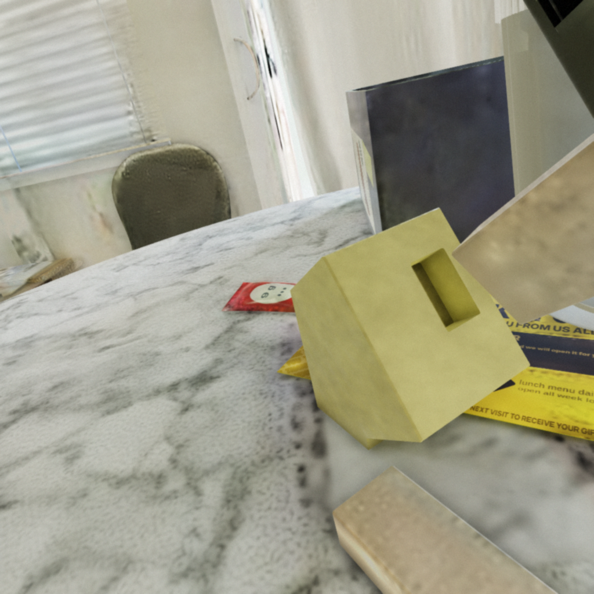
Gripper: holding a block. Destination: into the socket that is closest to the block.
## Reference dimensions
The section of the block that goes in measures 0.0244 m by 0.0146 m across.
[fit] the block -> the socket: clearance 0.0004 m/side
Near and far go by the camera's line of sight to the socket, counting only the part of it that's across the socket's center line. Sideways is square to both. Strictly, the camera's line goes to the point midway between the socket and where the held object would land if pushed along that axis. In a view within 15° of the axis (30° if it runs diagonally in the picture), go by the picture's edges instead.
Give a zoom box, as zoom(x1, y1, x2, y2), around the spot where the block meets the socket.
zoom(274, 190, 594, 510)
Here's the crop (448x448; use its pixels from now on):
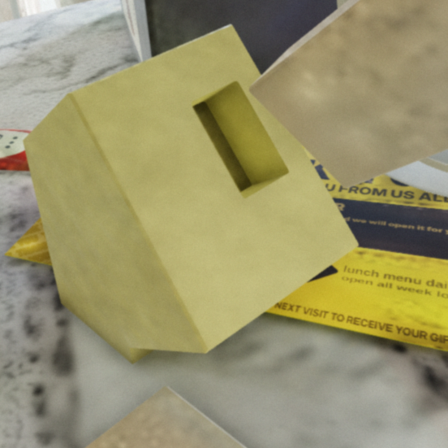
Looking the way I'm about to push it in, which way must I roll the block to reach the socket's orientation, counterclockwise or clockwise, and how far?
Clockwise, 14°.
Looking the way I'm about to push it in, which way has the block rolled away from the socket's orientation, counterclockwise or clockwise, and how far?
Counterclockwise, 14°.
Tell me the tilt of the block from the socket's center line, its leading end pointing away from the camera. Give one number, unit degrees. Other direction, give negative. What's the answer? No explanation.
3
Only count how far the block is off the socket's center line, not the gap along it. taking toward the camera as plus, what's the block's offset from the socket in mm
+8 mm
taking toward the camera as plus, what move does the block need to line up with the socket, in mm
-8 mm
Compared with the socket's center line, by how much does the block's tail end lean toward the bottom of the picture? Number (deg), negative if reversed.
-5
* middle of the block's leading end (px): (315, 116)
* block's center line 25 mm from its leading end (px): (428, 49)
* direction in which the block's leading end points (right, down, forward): [-0.21, 0.33, 0.92]
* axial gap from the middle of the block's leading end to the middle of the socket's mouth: 30 mm
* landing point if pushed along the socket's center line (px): (219, 159)
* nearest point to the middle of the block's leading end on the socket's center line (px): (338, 91)
